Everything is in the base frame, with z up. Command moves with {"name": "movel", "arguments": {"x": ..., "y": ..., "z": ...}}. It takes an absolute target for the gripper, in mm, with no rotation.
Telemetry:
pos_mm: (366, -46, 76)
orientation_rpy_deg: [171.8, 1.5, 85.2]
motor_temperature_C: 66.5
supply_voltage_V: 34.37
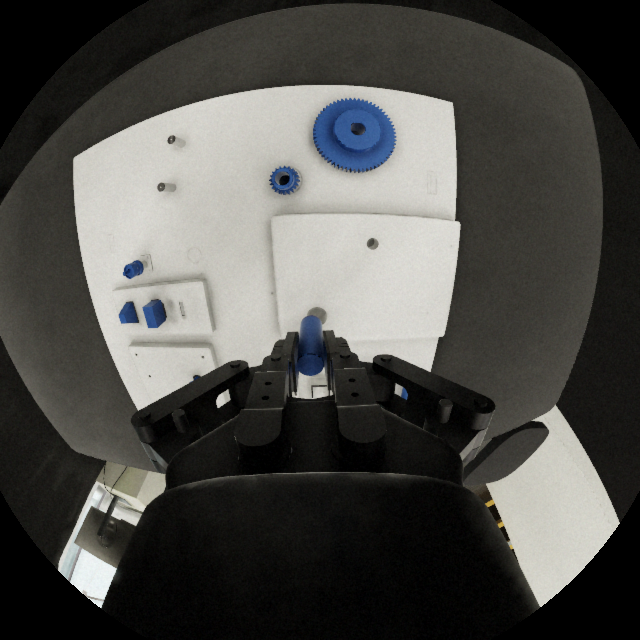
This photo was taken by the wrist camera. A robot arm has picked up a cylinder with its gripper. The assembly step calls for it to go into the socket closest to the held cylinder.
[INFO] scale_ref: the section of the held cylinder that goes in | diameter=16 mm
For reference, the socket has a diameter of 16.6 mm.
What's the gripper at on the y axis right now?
-46 mm
